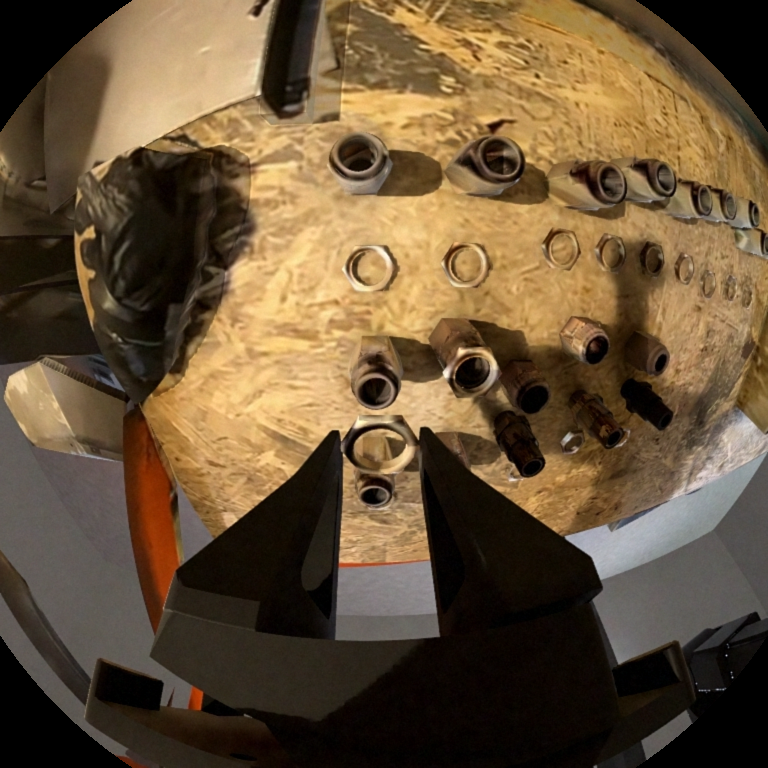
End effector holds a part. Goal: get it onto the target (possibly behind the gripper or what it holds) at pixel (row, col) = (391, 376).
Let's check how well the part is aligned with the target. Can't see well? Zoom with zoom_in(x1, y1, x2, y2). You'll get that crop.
zoom_in(290, 330, 440, 480)
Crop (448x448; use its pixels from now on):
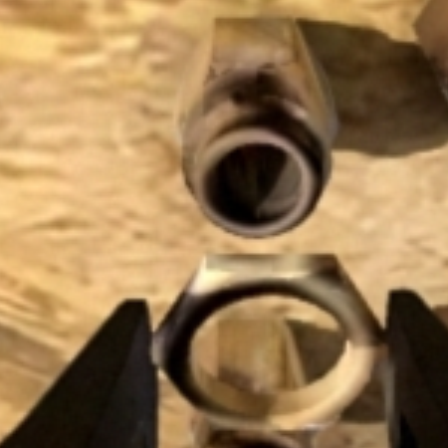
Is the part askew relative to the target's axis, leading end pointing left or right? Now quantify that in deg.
0.9 deg right
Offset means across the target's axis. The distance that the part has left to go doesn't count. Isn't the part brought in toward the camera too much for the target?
Yes
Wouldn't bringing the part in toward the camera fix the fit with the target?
No
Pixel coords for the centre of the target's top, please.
x=258, y=183
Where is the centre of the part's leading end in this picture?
x=269, y=337
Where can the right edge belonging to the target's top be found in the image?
x=324, y=179
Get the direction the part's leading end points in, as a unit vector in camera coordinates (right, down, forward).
[-0.03, -0.50, 0.87]
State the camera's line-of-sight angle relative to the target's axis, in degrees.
29.4
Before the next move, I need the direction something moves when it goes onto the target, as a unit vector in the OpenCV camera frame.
[-0.04, -0.47, 0.88]
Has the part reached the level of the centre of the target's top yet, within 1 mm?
No
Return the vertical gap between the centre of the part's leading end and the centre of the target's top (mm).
41.7
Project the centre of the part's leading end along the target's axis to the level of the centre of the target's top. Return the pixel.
x=261, y=172
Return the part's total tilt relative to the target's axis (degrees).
2.0
